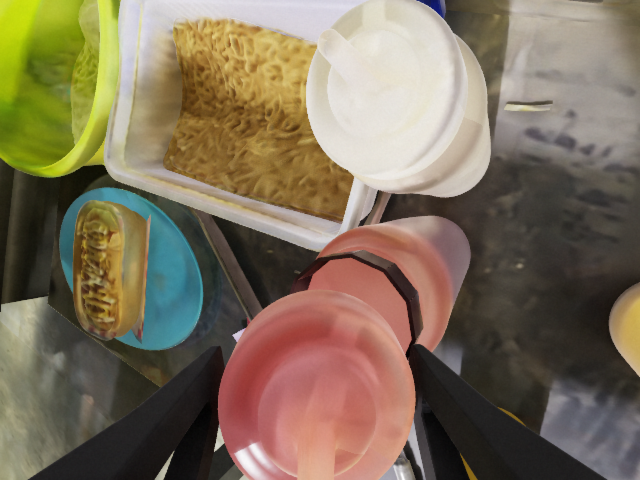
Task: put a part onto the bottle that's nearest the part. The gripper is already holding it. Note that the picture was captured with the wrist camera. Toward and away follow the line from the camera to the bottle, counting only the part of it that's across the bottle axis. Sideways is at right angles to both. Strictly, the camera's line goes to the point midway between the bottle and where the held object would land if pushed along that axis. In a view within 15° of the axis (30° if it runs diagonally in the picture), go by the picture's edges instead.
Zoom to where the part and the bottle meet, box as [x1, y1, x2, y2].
[140, 100, 520, 480]
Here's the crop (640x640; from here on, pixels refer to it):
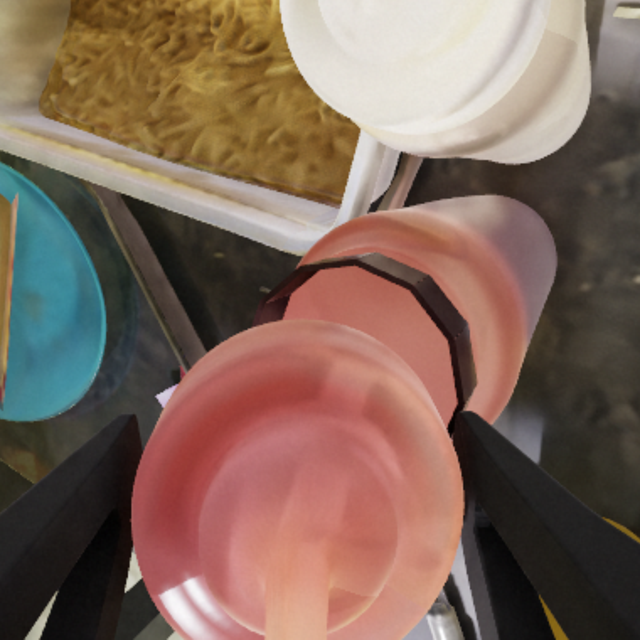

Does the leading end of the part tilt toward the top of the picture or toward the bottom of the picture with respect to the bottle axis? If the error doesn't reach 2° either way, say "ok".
Up

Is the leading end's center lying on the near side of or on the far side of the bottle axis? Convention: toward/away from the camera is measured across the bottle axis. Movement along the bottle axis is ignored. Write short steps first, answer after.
Leading end at (297,469), bottle at (344,374)
Gap along the axis ≈ 21.4 mm
Pushed straight on, it lands at (342,425)
Its miss has a component of 34.4 px to the far side
Scale that way ≈ 4.08 px/mm
Offset = 34.4 / 4.08 = 8.4 mm
=> Far side

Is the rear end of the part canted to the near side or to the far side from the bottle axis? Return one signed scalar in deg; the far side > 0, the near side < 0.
-19

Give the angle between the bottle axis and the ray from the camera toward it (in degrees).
29

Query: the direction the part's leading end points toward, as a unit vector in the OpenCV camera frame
[0.00, -0.10, 0.99]

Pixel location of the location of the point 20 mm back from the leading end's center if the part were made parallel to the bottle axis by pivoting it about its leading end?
(239,526)

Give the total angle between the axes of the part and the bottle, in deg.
26
